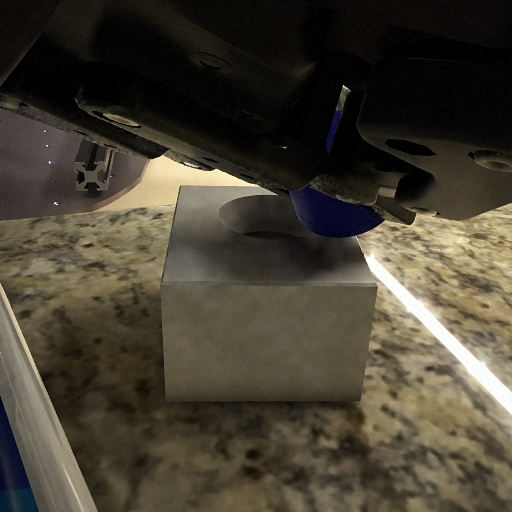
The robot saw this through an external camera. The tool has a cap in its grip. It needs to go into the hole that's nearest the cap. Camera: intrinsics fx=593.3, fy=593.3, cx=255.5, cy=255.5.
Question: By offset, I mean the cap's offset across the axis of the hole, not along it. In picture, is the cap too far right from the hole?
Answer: Yes
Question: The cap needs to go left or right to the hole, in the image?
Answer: Left
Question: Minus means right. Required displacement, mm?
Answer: 21.7 mm
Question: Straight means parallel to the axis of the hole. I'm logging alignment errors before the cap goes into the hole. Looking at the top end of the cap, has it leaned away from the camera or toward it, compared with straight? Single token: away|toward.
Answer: toward
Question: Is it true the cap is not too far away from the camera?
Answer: Yes
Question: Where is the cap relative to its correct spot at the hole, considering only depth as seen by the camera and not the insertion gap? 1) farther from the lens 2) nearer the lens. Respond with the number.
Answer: 2
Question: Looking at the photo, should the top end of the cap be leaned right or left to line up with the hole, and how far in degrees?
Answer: Right, 16°
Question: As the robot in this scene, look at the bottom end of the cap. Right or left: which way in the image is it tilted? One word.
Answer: right
